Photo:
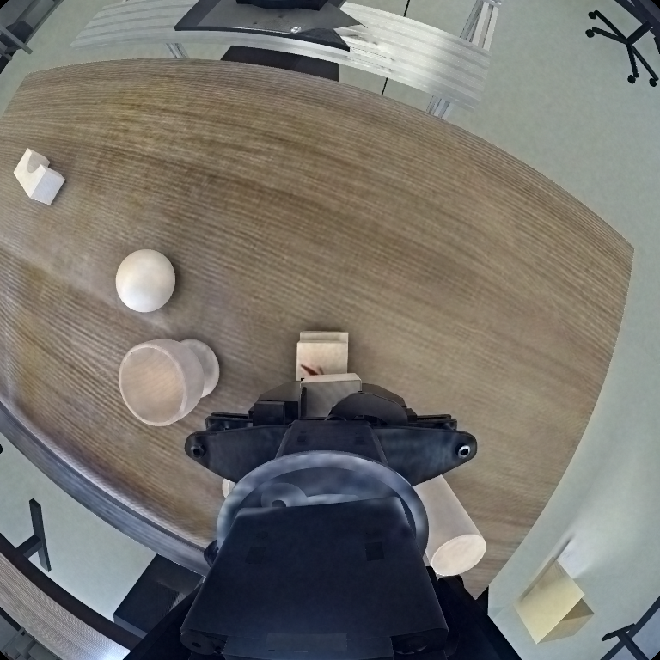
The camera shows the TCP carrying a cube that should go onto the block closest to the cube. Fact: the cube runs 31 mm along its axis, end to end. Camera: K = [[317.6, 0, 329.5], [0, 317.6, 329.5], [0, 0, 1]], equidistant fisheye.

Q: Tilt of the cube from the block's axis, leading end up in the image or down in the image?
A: down

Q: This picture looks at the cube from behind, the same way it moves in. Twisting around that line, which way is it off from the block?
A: Counterclockwise.

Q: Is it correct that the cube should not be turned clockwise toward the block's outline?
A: No

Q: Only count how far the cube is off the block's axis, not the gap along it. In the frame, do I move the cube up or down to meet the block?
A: up

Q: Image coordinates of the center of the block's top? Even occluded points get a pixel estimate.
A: (321, 394)

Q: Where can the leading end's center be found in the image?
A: (330, 399)

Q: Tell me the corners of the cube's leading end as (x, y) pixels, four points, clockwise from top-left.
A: (304, 373), (355, 373), (356, 425), (305, 425)

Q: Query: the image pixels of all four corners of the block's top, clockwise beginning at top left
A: (296, 341), (348, 343), (344, 443), (295, 441)

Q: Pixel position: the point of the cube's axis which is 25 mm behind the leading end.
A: (329, 409)

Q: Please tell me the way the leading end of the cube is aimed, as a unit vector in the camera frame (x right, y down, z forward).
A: [0.01, 0.04, 1.00]

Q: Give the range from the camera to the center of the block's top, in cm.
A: 18.3 cm

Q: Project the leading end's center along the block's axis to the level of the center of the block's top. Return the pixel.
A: (330, 398)

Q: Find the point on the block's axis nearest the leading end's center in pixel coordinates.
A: (320, 396)

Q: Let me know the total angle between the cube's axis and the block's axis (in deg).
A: 5 degrees
